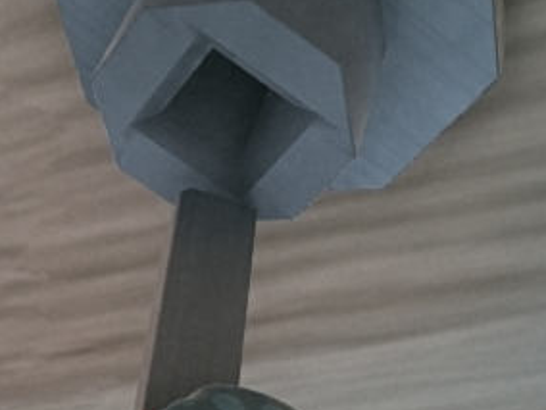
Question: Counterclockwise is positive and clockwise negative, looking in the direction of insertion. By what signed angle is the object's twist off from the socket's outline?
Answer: +18.9°
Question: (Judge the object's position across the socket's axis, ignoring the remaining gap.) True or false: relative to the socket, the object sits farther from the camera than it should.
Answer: True
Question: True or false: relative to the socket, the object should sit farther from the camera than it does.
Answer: False
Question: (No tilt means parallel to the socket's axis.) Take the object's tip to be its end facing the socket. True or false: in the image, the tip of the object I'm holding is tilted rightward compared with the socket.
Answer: False
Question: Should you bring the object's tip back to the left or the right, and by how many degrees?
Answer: The right, 8.3°
